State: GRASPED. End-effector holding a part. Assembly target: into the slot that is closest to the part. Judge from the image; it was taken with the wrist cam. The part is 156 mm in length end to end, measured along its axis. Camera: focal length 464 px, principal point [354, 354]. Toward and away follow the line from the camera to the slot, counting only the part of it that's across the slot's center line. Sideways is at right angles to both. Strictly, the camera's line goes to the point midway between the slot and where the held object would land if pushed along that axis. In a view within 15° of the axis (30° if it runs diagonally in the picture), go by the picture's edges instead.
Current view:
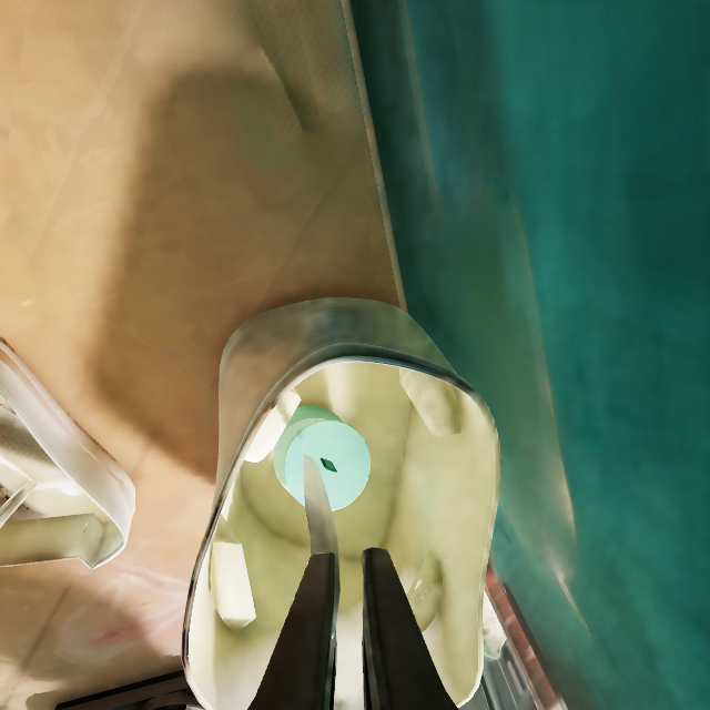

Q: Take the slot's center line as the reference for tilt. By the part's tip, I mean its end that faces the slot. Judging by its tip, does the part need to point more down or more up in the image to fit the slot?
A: down
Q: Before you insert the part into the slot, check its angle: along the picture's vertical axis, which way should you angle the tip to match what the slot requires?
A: Down
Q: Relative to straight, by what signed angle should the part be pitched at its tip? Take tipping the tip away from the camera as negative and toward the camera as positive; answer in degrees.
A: +9.3°
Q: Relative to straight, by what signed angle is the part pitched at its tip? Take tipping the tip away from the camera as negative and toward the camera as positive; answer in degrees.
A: -9.3°
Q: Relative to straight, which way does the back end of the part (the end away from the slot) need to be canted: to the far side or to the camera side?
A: Far side
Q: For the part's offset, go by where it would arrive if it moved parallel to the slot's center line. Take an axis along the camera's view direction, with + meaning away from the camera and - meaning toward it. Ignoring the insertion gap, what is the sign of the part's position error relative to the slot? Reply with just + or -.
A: -
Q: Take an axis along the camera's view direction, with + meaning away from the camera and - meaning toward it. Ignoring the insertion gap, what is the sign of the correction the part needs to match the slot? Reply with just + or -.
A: +
